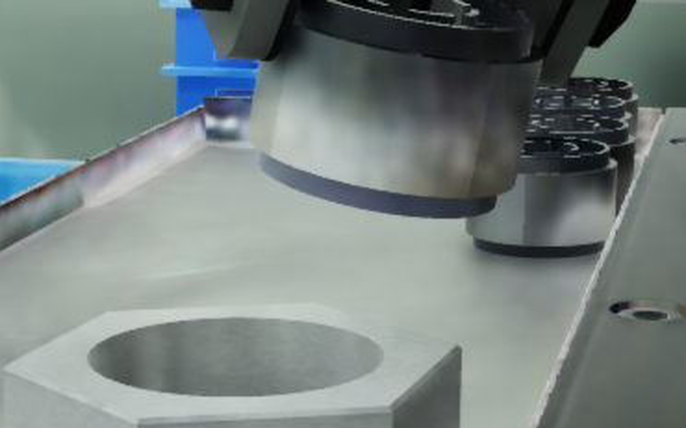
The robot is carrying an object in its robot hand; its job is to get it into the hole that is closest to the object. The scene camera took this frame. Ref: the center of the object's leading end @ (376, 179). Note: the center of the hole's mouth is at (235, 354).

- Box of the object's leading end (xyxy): [257, 144, 495, 218]
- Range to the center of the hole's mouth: 23.8 cm
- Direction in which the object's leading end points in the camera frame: [-0.16, 0.92, 0.35]
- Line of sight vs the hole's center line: 74°
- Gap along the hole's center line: 19.4 mm
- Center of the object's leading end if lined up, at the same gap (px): (234, 204)
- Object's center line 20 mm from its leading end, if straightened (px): (378, 26)

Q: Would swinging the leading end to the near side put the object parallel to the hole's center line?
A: Yes

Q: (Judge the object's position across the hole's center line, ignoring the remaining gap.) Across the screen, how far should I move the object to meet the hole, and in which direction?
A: 18.2 mm to the left

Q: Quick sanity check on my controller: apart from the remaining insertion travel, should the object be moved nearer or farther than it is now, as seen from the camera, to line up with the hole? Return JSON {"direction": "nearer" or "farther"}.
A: {"direction": "nearer"}

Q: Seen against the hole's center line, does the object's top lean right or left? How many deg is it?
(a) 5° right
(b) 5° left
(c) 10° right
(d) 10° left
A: c

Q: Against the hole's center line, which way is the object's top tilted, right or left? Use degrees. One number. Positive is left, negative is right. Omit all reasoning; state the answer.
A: -10
